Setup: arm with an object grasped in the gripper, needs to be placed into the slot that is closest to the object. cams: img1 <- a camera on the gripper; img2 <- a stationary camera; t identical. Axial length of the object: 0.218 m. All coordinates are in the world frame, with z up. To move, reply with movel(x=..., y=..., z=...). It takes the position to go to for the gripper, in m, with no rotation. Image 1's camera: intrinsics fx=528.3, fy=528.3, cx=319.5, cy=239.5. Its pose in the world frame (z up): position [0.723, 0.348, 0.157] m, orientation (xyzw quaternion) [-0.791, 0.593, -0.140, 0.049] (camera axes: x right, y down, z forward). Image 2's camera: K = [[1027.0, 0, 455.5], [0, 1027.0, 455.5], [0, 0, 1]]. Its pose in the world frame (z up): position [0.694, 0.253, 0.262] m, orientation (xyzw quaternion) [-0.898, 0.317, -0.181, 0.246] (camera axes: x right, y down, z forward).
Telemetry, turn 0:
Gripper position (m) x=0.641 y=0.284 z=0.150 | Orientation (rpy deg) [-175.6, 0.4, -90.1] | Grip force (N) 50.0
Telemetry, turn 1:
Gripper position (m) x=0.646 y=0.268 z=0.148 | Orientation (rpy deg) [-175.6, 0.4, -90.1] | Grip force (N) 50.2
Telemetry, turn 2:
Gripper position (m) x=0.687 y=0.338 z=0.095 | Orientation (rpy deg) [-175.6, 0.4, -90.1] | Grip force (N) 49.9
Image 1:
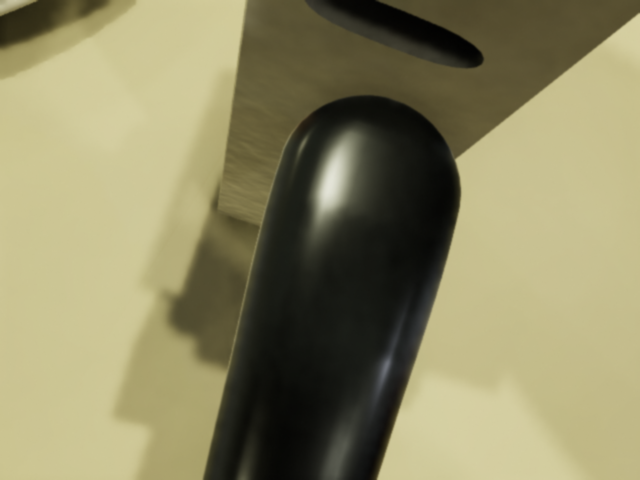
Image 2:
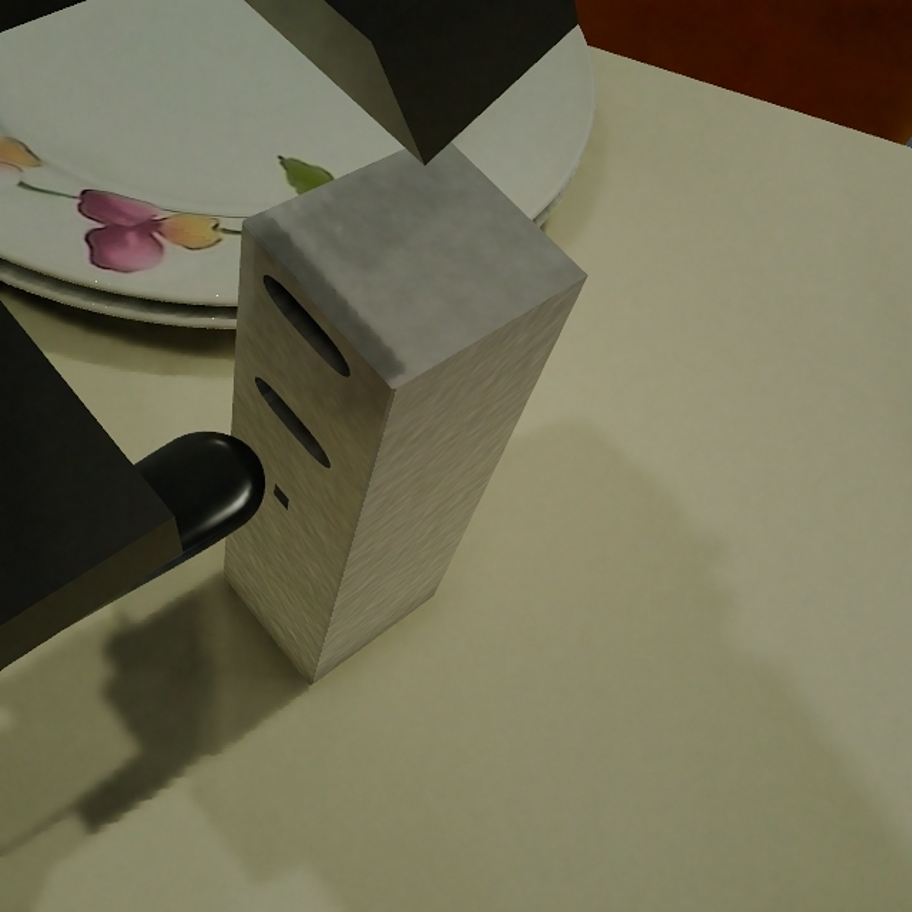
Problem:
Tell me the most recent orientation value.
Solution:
[-175.6, 0.4, -90.1]
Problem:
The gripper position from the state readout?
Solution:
x=0.687 y=0.338 z=0.095
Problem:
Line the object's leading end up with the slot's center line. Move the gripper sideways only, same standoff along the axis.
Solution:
movel(x=0.687, y=0.340, z=0.094)
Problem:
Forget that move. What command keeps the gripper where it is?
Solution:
movel(x=0.687, y=0.338, z=0.095)
